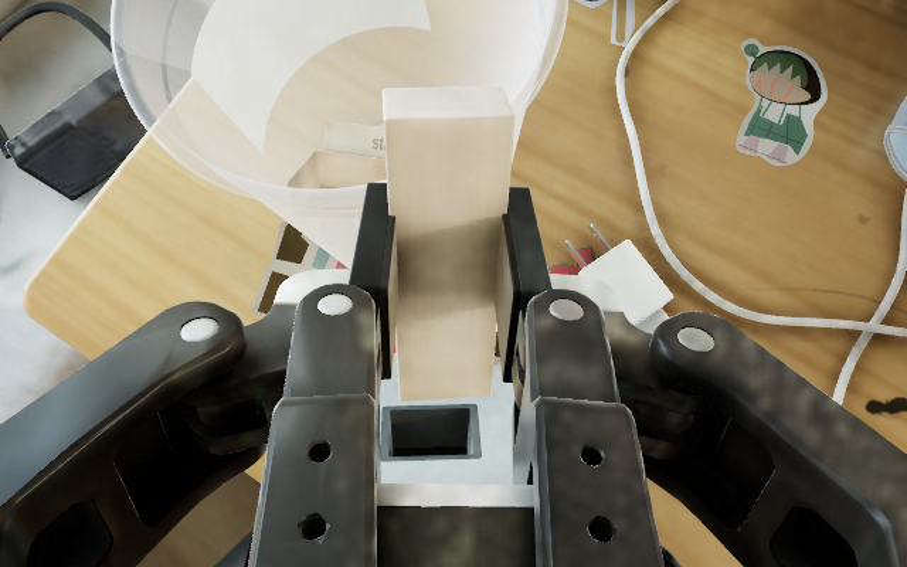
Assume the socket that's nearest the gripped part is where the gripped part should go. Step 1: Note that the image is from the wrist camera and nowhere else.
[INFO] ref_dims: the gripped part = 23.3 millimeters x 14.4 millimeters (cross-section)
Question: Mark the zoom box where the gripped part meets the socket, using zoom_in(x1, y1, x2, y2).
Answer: zoom_in(140, 0, 660, 520)
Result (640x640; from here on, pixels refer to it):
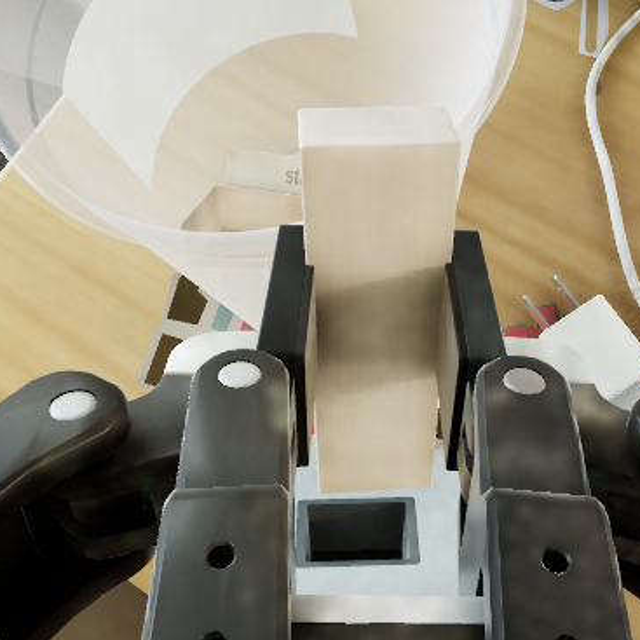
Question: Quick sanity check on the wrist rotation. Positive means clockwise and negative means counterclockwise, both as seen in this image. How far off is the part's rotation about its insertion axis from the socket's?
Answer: -3.3°
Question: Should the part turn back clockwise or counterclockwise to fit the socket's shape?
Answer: clockwise
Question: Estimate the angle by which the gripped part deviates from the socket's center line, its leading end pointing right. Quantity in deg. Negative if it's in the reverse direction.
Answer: 0.4
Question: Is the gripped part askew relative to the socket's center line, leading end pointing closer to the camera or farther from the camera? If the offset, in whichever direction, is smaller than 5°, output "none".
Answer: closer
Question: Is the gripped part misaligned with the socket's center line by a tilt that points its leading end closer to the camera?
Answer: yes
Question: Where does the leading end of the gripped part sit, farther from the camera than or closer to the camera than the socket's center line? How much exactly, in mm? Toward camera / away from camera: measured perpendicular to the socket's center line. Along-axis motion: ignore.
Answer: 0.5 mm farther
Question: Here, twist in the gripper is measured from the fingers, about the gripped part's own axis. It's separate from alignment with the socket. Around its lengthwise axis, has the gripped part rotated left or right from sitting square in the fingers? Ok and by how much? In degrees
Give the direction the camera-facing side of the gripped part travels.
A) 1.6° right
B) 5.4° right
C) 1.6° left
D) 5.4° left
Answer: B
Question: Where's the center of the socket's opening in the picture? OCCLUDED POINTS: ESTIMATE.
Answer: x=357, y=531
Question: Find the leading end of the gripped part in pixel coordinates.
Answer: x=372, y=465
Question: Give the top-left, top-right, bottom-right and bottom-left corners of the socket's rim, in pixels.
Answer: x=306, y=504, x=405, y=501, x=410, y=558, x=305, y=562
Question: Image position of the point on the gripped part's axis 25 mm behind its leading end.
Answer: x=373, y=377
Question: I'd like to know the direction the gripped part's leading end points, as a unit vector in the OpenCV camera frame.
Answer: [-0.02, 0.77, 0.63]
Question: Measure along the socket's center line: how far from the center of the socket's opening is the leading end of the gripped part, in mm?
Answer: 26.0 mm
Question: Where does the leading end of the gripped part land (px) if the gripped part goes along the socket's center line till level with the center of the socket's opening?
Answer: x=370, y=529
